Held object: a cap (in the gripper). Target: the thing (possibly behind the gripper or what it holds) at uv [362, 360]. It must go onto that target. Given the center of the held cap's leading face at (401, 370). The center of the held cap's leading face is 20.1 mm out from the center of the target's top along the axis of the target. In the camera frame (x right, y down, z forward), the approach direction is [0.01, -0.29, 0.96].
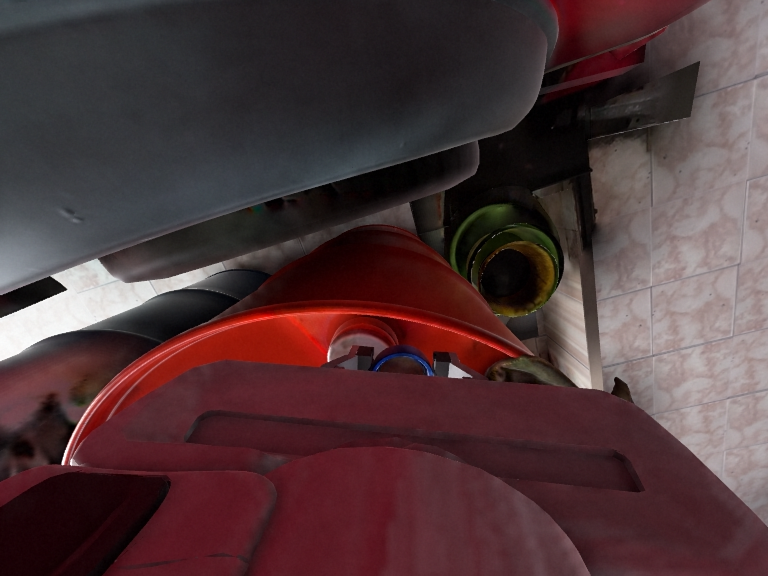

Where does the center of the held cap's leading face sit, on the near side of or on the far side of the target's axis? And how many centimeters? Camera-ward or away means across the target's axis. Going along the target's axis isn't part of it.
near side, 0.66 cm

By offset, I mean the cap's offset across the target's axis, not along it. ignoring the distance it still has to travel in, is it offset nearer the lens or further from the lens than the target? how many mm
nearer the lens, 6.6 mm

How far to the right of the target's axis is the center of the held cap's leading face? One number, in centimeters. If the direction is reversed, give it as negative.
2.79

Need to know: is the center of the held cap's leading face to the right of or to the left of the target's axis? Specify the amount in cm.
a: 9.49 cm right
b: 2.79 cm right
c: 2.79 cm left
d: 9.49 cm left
b

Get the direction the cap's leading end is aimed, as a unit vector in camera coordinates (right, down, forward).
[0.01, -0.30, 0.96]

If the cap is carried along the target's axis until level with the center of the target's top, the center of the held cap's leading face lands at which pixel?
(399, 354)

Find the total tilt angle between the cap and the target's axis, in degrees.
0.1°
